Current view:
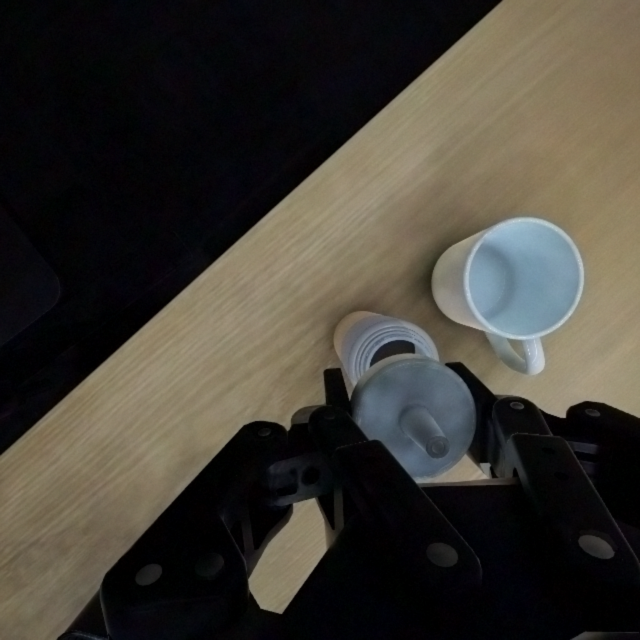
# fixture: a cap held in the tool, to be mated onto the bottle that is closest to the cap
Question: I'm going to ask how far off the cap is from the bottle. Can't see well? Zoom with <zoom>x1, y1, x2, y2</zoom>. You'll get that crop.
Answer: <zoom>260, 300, 470, 510</zoom>
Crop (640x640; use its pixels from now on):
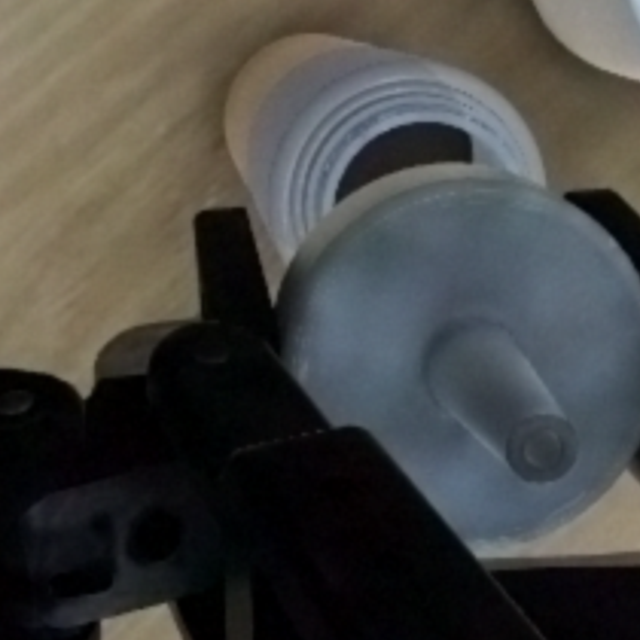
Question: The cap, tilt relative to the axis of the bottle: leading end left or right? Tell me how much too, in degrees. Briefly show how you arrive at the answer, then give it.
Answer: Leading end at x=449, y=340
30 mm back along its center line: x=531, y=433
If it were straight, that would be at x=529, y=433
The difference has a component of 2.0 px right
At about 11.26 px/mm, that's 2.0 / 11.26 = 0.2 mm
Its tail end leans asin(0.2 / 30) = 0° that way
Answer: 0°
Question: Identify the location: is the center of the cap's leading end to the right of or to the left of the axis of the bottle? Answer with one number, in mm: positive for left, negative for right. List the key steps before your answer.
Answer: Leading end at x=449, y=340, bottle at x=425, y=213
Gap along the axis ≈ 65.7 mm
Pushed straight on, it lands at x=354, y=229
Its miss has a component of 71.1 px left
Scale that way ≈ 6.15 px/mm
Offset = 71.1 / 6.15 = 11.6 mm
Answer: 11.6
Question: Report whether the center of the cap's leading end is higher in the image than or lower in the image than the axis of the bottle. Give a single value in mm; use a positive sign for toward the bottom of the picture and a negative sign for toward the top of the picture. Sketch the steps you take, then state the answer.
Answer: Leading end at x=449, y=340, bottle at x=425, y=213
Gap along the axis ≈ 65.7 mm
Pushed straight on, it lands at x=354, y=229
Its miss has a component of 15.4 px toward the bottom of the picture
Scale that way ≈ 6.12 px/mm
Offset = 15.4 / 6.12 = 2.5 mm
Answer: 2.5
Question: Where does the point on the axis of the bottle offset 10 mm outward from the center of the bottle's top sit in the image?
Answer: x=439, y=225
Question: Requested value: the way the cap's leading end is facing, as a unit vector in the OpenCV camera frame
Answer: [-0.03, -0.06, 1.00]
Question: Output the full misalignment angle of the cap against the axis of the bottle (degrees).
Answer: 0°
